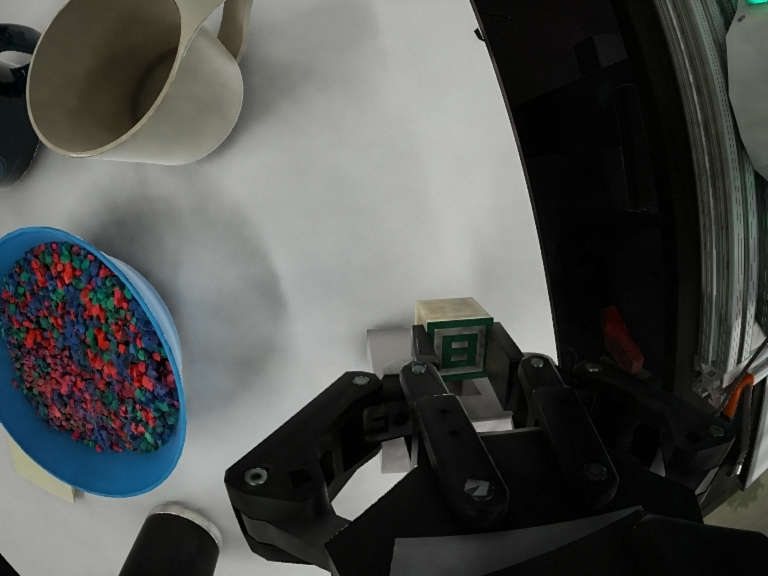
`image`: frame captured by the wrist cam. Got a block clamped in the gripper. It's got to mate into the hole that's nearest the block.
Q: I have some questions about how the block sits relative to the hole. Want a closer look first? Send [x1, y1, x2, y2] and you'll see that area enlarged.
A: [410, 270, 550, 410]
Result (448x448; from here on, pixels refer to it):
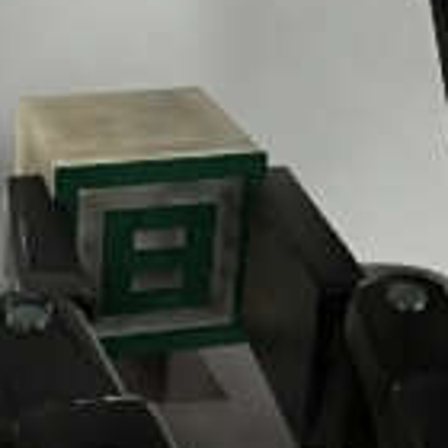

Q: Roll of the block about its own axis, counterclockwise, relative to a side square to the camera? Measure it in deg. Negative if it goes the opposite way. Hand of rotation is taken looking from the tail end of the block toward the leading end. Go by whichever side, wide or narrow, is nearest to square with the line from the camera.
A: 16.4

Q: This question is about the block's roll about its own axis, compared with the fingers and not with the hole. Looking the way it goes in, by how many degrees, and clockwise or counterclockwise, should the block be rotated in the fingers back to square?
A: It should be rotated 6.4° clockwise back to square.

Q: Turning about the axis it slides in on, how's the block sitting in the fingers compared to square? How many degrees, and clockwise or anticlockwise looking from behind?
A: 6.4 degrees anticlockwise

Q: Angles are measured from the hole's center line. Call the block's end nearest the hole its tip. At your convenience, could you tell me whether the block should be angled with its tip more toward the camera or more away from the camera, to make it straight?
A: Toward

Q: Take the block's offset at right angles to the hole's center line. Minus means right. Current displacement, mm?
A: -3 mm

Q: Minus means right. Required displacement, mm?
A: 3 mm
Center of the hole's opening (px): (103, 358)
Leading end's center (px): (127, 305)
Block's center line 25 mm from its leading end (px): (134, 144)
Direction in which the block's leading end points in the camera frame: [0.02, 0.95, 0.30]
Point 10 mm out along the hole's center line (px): (107, 296)
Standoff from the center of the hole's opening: 9 mm
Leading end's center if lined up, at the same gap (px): (106, 305)
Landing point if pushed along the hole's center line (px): (123, 358)
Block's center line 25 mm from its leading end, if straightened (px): (138, 140)
